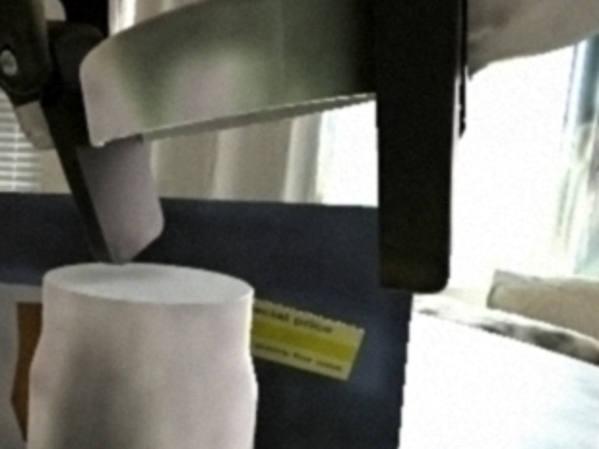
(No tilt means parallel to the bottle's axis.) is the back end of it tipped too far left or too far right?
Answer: left
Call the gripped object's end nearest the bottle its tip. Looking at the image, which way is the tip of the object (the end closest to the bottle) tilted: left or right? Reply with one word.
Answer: right
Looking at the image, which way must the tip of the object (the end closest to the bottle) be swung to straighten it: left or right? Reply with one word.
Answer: left
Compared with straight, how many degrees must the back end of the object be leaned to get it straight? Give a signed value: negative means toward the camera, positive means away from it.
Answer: +9.3°
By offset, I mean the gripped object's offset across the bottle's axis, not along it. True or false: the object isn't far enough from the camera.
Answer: True
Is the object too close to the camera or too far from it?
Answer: Too close
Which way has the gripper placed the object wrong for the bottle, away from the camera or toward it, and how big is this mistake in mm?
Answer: Toward the camera, 8.9 mm.
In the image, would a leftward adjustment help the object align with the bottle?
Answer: Yes
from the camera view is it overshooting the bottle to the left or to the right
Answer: to the right
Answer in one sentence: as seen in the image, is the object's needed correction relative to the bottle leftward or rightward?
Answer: Its needed correction is leftward.
